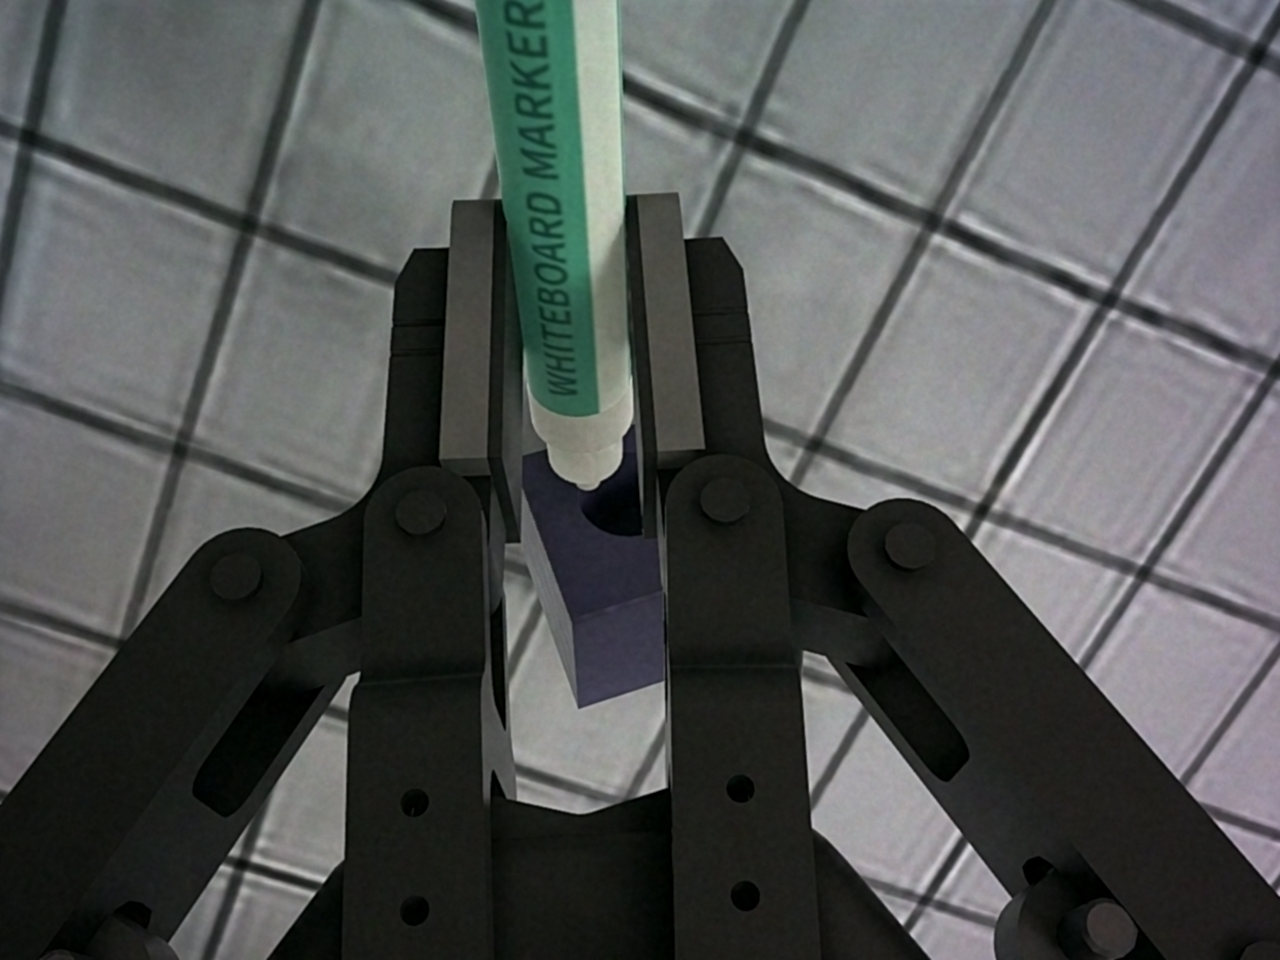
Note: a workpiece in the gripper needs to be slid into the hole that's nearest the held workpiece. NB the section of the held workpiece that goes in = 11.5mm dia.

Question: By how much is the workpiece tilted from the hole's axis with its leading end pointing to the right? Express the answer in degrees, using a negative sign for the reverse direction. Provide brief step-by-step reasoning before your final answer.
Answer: Leading end at (588, 486)
50 mm back along its center line: (569, 260)
If it were straight, that would be at (578, 264)
The difference has a component of 9.3 px to the left
At about 8.04 px/mm, that's 9.3 / 8.04 = 1.2 mm
Its back end leans asin(1.2 / 50) = 1° that way, so its leading end points to the right
Answer: 1
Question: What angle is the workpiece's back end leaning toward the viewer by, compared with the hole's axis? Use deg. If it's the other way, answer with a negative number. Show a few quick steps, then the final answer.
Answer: If it were straight, the workpiece would be seen about 34° from end-on
It's seen about 34° from end-on
Its back end leans 34 - 34 = 0°
Answer: 0
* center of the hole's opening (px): (628, 493)
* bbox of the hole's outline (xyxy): [577, 452, 678, 536]
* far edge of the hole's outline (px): (626, 452)
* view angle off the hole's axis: 33 deg
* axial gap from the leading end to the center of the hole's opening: 2.0 mm
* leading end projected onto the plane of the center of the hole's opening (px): (588, 493)
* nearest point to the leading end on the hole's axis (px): (628, 486)
